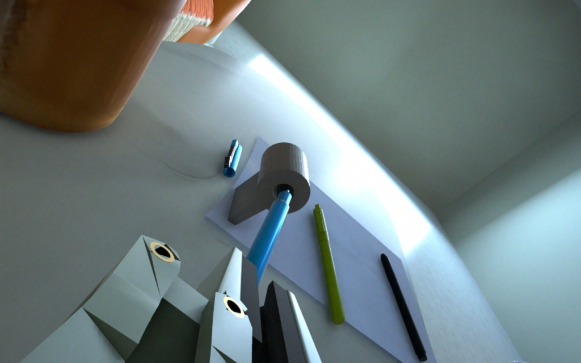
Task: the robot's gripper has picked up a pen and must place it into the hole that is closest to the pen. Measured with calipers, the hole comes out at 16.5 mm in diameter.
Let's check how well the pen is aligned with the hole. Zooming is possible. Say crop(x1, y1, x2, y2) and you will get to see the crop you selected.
crop(220, 140, 330, 250)
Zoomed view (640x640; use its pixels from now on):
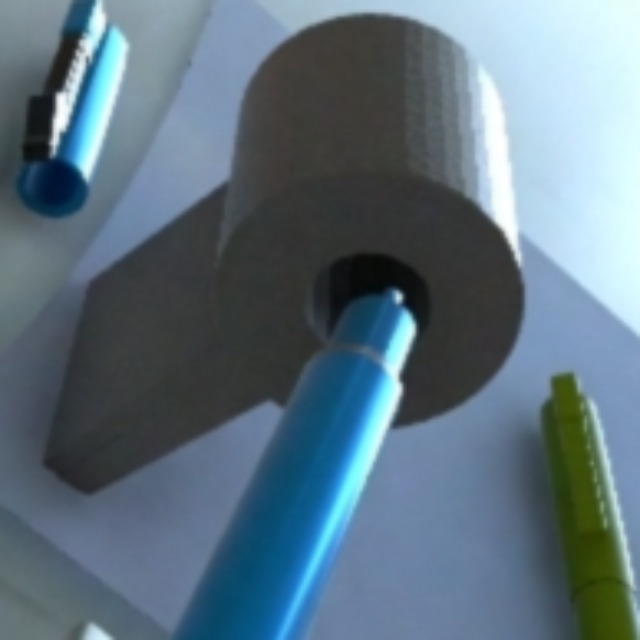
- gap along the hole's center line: 11.2 mm
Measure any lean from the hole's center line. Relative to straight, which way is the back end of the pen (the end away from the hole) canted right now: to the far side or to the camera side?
Camera side
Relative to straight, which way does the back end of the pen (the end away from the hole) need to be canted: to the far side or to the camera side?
Far side
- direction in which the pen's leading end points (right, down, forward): [0.19, -0.42, 0.89]
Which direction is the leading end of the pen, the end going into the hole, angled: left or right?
right
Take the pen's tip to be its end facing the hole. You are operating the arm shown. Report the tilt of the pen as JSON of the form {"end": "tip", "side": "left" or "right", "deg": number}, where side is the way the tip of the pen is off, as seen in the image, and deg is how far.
{"end": "tip", "side": "right", "deg": 12}
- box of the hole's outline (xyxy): [305, 253, 431, 359]
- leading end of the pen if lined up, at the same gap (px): (367, 356)
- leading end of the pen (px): (393, 294)
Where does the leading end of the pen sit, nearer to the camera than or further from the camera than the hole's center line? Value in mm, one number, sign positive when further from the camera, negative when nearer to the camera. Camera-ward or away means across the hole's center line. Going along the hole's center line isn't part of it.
-9.2
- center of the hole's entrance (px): (368, 307)
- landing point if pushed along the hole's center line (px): (393, 246)
